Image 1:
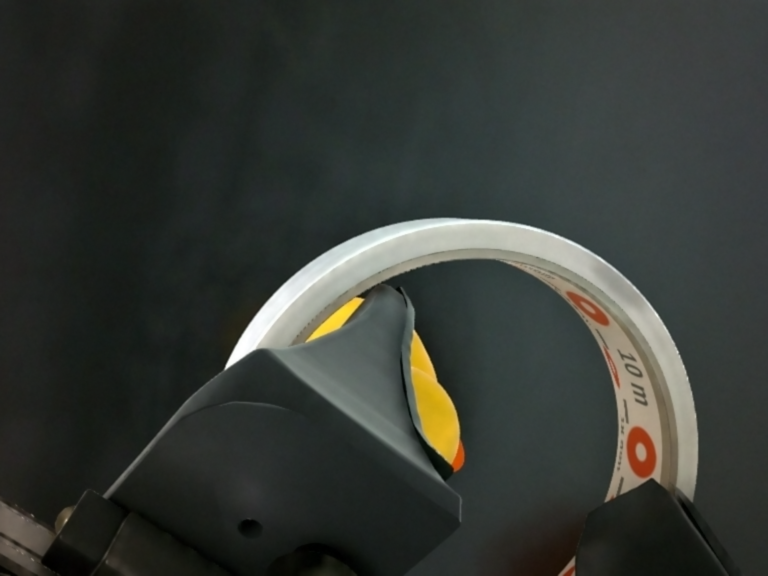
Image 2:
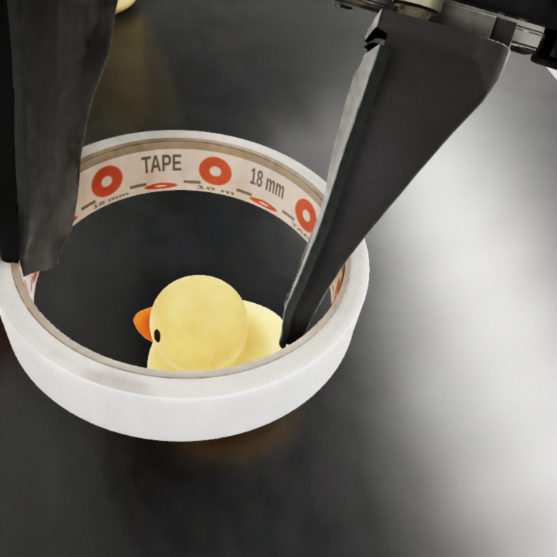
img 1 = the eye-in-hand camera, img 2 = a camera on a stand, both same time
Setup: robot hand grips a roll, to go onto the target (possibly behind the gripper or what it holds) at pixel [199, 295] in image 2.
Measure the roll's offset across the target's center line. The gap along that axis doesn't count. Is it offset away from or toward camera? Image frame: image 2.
Toward
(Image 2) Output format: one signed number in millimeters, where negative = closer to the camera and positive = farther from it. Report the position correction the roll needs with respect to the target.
1.2
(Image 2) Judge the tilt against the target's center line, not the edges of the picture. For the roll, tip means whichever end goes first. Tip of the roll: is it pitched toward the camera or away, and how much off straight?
Toward, 4°
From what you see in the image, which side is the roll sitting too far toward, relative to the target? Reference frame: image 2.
The left
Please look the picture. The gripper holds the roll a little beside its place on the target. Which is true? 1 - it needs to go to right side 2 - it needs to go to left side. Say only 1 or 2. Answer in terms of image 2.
1
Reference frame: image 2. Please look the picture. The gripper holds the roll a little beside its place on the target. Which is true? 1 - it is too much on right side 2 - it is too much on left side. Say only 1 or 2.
2
